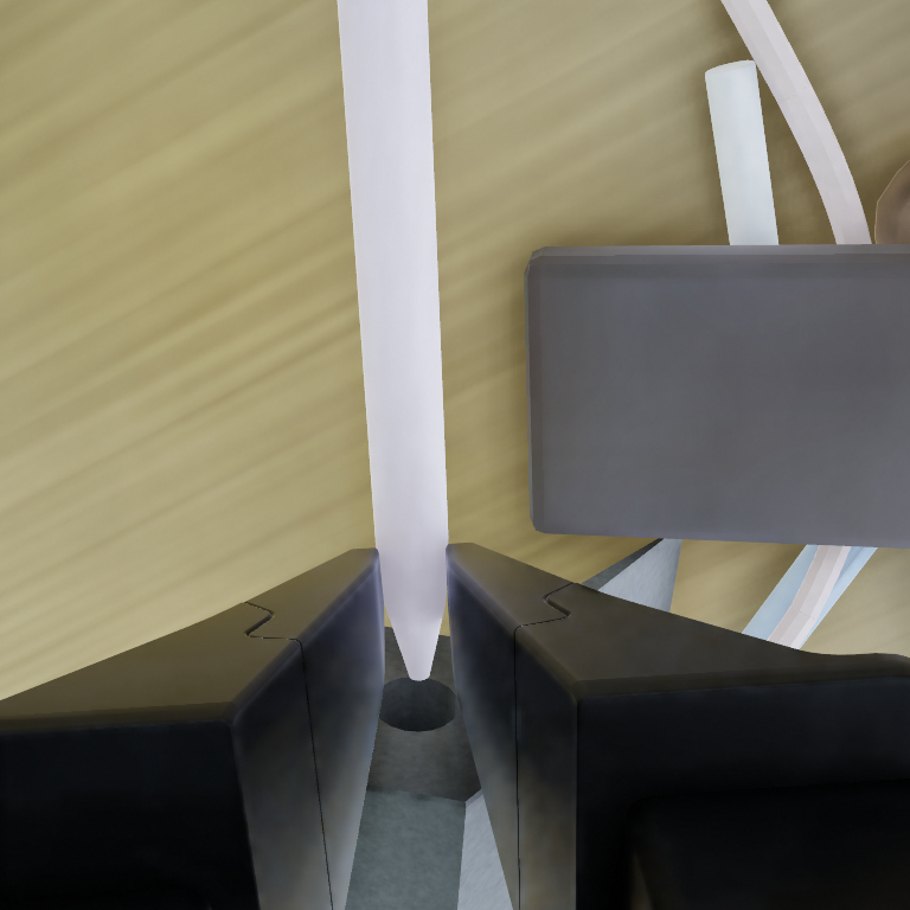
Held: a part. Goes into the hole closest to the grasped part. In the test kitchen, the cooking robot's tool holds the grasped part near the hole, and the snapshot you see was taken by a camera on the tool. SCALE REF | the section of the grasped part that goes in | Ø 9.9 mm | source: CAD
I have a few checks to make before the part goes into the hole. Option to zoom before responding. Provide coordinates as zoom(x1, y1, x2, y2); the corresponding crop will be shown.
zoom(200, 410, 530, 740)
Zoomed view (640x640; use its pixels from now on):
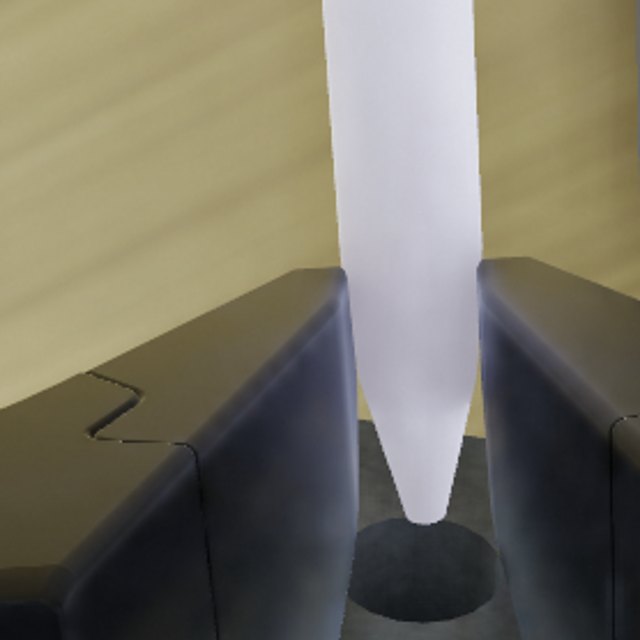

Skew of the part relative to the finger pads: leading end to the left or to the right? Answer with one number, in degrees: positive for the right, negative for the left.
-1

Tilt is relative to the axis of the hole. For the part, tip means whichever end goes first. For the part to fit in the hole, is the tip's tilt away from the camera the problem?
No

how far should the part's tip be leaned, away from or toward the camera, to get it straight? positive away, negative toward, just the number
+2°

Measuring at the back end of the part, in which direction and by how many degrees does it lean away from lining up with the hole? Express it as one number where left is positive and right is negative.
+5°

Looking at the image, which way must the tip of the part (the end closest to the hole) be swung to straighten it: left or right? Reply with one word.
left

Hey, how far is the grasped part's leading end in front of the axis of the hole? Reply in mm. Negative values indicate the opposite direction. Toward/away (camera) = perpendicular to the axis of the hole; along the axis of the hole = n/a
-4

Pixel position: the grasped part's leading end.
(425, 512)

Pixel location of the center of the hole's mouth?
(418, 567)

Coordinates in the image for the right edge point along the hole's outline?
(503, 572)

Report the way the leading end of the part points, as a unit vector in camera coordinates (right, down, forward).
[0.03, 0.92, 0.39]

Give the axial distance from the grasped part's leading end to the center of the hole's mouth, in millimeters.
2 mm

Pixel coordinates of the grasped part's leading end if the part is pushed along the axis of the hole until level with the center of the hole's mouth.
(424, 536)

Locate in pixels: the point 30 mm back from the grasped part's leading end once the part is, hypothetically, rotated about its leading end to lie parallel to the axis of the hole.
(446, 155)
